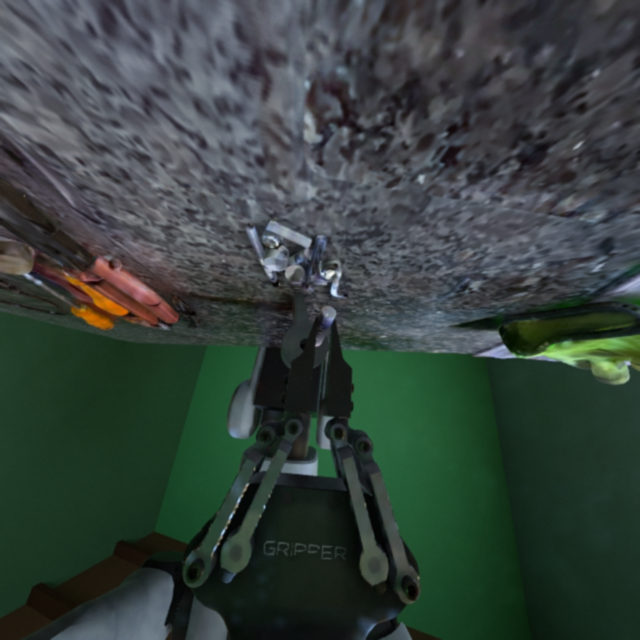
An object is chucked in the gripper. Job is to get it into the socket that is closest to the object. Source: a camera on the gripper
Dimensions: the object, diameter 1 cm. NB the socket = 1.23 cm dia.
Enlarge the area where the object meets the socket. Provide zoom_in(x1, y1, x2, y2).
zoom_in(260, 290, 360, 390)
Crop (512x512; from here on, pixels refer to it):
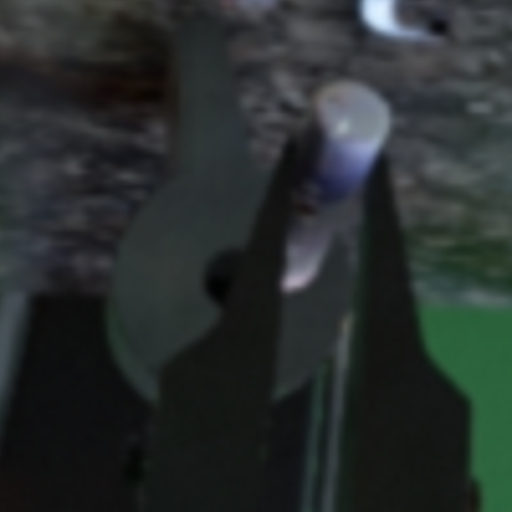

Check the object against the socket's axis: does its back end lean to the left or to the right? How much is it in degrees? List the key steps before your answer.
Leading end at x=283, y=261
30 mm back along its center line: x=324, y=169
If it were straight, that would be at x=322, y=210
The difference has a component of 3.1 px to the right
At about 7.43 px/mm, that's 3.1 / 7.43 = 0.4 mm
Its back end leans asin(0.4 / 30) = 1° that way, so its leading end points to the left
So: 1 degree right

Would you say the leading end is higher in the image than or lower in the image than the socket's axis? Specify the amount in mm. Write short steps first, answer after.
Leading end at x=283, y=261, socket at x=235, y=278
Gap along the axis ≈ 41.1 mm
Pushed straight in, it lands at x=245, y=309
Its miss has a component of 30.0 px toward the bottom of the picture
Scale that way ≈ 5.15 px/mm
Offset = 30.0 / 5.15 = 5.8 mm
So: 5.8 mm lower

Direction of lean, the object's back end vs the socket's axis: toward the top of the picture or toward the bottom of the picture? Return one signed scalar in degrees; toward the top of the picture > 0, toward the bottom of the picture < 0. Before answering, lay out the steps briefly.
Leading end at x=283, y=261
30 mm back along its center line: x=324, y=169
If it were straight, that would be at x=322, y=210
The difference has a component of 41.7 px toward the top of the picture
At about 7.27 px/mm, that's 41.7 / 7.27 = 5.7 mm
Its back end leans asin(5.7 / 30) = 11° that way, so its leading end points toward the bottom of the picture
So: 11
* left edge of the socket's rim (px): x=203, y=277
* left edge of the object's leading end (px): x=251, y=259
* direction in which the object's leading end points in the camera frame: [-0.20, 0.49, 0.85]
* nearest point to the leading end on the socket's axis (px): x=269, y=224
